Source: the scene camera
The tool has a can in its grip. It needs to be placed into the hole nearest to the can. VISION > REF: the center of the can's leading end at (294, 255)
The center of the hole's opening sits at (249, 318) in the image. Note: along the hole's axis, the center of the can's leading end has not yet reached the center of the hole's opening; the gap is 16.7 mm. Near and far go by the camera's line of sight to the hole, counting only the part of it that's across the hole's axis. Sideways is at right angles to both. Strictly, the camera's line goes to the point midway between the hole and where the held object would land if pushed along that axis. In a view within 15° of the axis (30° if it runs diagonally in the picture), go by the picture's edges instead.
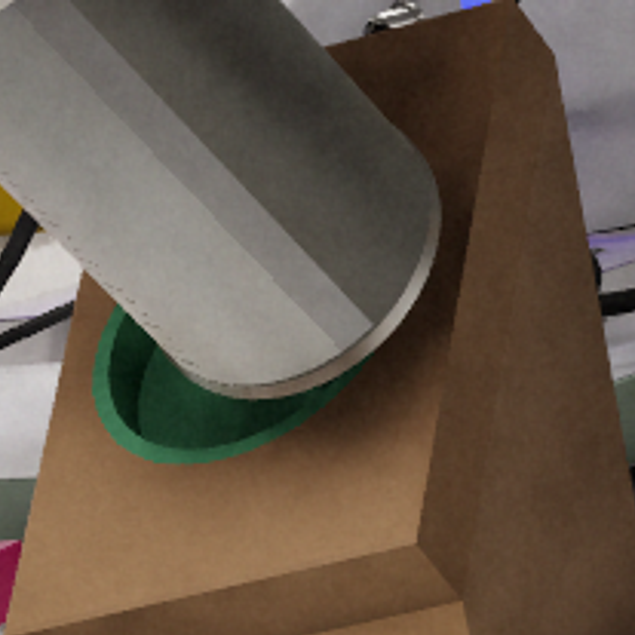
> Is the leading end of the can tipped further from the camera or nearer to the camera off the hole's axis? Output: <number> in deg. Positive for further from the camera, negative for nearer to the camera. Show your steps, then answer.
Leading end at (294, 255)
50 mm back along its center line: (178, 132)
If it were straight, that would be at (171, 101)
The difference has a component of 25.8 px nearer to the camera
At about 3.04 px/mm, that's 25.8 / 3.04 = 8.5 mm
Its tail end leans asin(8.5 / 50) = 10° that way, so its leading end points further from the camera
Final answer: +10

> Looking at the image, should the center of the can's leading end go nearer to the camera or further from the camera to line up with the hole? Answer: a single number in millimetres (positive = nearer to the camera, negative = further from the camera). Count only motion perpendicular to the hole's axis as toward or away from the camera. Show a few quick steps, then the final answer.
Leading end at (294, 255), hole at (249, 318)
Gap along the axis ≈ 16.7 mm
Pushed straight in, it lands at (334, 305)
Its miss has a component of 44.1 px nearer to the camera
Scale that way ≈ 3.04 px/mm
Offset = 44.1 / 3.04 = 14.5 mm
Final answer: -14.5

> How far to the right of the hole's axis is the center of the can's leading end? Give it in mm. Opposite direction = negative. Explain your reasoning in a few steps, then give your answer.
Leading end at (294, 255), hole at (249, 318)
Gap along the axis ≈ 16.7 mm
Pushed straight in, it lands at (334, 305)
Its miss has a component of 74.4 px to the right
Scale that way ≈ 4.86 px/mm
Offset = 74.4 / 4.86 = 15.3 mm
Final answer: +15.3

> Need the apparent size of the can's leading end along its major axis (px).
325

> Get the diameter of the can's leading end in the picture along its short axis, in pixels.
241

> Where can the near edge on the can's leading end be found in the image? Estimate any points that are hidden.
(373, 350)

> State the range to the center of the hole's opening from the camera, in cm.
146.1 cm

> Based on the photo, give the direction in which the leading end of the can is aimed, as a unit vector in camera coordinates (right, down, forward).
[0.47, 0.43, 0.77]

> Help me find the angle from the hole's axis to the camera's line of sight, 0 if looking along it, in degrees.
51

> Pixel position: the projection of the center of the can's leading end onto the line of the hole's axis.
(208, 268)
